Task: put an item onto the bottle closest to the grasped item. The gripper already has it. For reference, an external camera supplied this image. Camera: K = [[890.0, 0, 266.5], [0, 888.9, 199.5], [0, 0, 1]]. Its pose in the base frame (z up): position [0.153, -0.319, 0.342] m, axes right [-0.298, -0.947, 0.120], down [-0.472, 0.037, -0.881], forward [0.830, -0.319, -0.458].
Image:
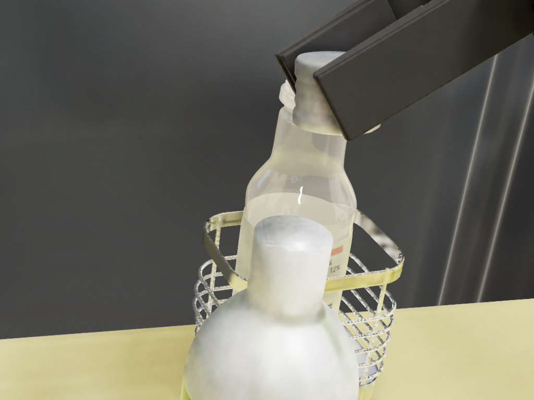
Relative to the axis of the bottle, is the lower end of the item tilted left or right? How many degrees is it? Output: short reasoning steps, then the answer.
Lower end at [336, 125]
10 mm back along its center line: [337, 95]
If it were straight, that would be at [340, 97]
The difference has a component of 3.2 px left
At about 3.09 px/mm, that's 3.2 / 3.09 = 1.0 mm
Its rear end leans asin(1.0 / 10) = 6° that way, so its lower end points right
Final answer: right, 6°
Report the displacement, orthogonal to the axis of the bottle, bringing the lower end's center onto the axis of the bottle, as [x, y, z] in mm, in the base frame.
[-5.3, 11.3, 0.0]
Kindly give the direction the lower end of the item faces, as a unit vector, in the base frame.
[-0.18, -0.04, -0.98]
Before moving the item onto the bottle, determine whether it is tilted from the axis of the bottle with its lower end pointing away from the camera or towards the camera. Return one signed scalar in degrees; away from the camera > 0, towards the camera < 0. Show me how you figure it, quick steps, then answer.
If it were straight, the item would be seen about 68° from end-on
It's seen about 77° from end-on
Its rear end leans 77 - 68 = 9° away from the camera, so its lower end points towards the camera
Final answer: -9
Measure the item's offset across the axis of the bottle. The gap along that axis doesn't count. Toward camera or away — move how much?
9.4 mm toward the camera.
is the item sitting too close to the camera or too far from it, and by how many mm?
too far from the camera, 9.4 mm
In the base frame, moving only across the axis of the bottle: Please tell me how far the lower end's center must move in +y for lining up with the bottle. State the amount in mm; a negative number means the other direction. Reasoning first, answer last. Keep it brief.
Move right ≈ -8.1 mm, along [-0.41, -0.91, 0.00]
Move away from the camera ≈ -9.4 mm, along [0.91, -0.41, 0.00]
y: -8.1 × -0.91 + -9.4 × -0.41 = 11.2 mm
Final answer: 11.2
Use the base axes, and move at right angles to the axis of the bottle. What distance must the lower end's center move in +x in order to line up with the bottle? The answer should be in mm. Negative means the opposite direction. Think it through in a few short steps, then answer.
Move right ≈ -8.1 mm, along [-0.41, -0.91, 0.00]
Move away from the camera ≈ -9.4 mm, along [0.91, -0.41, 0.00]
x: -8.1 × -0.41 + -9.4 × 0.91 = -5.2 mm
Final answer: -5.2
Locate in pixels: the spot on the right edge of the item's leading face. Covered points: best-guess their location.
[380, 128]
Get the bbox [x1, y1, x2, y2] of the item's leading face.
[292, 115, 379, 136]
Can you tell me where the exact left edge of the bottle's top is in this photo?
[254, 228]
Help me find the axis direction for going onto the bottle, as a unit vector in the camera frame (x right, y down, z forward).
[-0.12, 0.88, 0.46]
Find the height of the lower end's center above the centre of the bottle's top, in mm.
37.8 mm
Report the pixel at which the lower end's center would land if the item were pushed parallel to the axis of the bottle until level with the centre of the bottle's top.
[319, 225]
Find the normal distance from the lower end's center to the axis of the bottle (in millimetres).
12.4 mm
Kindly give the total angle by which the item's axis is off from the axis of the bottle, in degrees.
10°
